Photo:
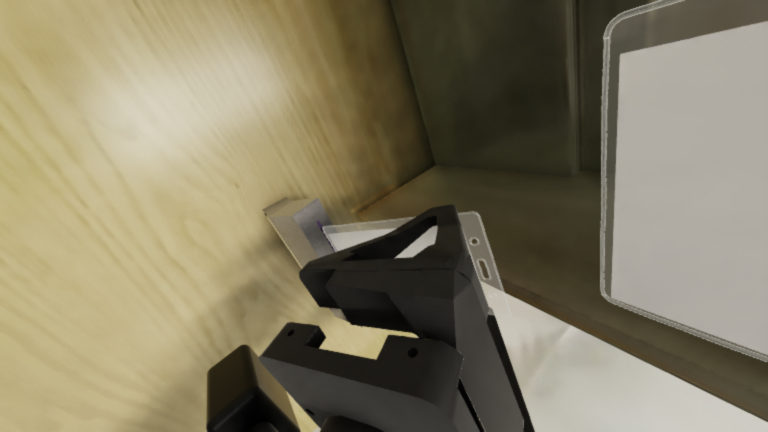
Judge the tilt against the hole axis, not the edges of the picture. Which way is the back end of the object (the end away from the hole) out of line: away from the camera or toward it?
Away from the camera

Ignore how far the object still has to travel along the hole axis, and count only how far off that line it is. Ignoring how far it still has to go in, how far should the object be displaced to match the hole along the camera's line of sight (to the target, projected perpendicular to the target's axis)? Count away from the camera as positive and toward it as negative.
+3.5 mm

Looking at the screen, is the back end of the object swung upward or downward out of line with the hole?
upward
